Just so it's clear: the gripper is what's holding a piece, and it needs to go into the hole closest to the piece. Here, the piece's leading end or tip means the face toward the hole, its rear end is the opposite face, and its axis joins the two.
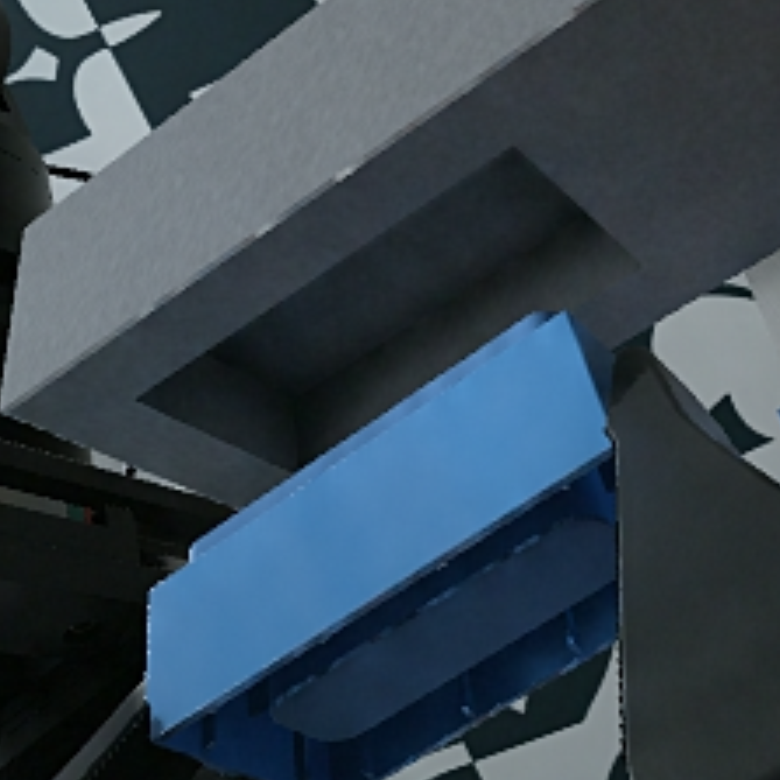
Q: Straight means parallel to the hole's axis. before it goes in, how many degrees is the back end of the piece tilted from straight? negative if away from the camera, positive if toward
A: +7°
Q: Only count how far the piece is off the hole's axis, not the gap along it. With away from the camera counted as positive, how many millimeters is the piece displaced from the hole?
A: 4.0 mm
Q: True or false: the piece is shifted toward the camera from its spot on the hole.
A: False
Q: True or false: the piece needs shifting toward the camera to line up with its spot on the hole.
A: True
